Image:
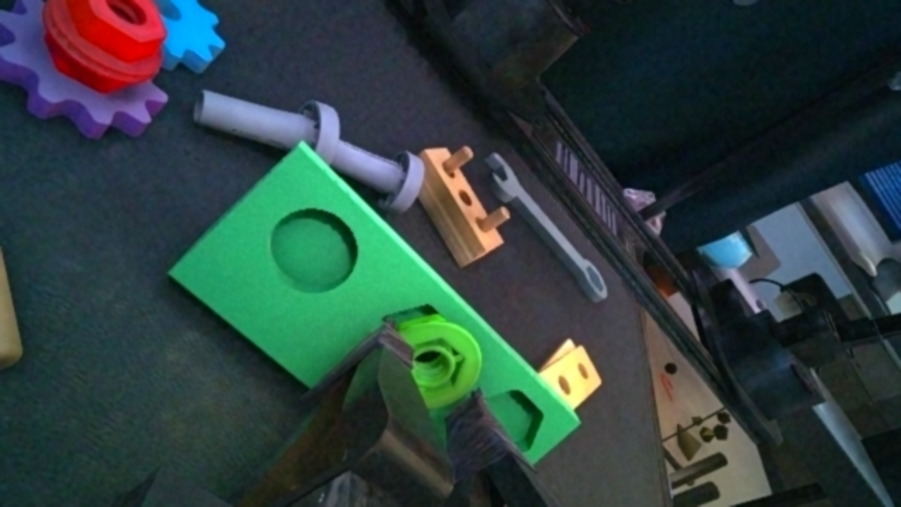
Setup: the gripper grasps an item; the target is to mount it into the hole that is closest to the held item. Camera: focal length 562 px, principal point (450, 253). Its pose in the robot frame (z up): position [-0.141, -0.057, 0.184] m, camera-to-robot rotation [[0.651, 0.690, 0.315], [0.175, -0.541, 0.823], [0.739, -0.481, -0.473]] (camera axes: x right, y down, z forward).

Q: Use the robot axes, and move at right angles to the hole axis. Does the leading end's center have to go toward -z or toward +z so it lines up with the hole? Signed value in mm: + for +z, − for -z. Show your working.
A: Move to the right ≈ -3.3 mm, along [0.51, 0.36, 0.78]
Move away from the viewer ≈ -0.2 mm, along [0.86, -0.21, -0.46]
z: -3.3 × 0.78 + -0.2 × -0.46 = -2.5 mm
Answer: -2.5

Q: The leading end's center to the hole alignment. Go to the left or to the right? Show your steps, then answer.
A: Leading end at (425, 346), hole at (415, 345)
Gap along the axis ≈ 2.1 mm
Pushed straight in, it lands at (424, 344)
Its miss has a component of 9.6 px to the right
Scale that way ≈ 2.87 px/mm
Offset = 9.6 / 2.87 = 3.3 mm
Answer: left

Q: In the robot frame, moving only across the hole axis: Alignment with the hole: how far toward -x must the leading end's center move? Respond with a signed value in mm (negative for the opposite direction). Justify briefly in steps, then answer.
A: Move to the right ≈ -3.3 mm, along [0.51, 0.36, 0.78]
Move away from the viewer ≈ -0.2 mm, along [0.86, -0.21, -0.46]
x: -3.3 × 0.51 + -0.2 × 0.86 = -1.9 mm
Answer: 1.9

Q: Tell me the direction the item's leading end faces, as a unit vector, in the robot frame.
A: [-0.10, 0.93, -0.35]

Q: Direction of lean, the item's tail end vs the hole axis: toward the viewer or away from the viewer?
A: away

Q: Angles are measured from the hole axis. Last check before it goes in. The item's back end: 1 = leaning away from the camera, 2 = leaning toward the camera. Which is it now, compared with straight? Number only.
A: 1

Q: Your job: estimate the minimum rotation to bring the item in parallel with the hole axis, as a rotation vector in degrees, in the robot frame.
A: [-4, -2, -5]
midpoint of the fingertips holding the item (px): (428, 361)
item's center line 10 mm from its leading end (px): (429, 363)
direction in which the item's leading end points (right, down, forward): [-0.17, -0.40, 0.90]
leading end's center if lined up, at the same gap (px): (415, 348)
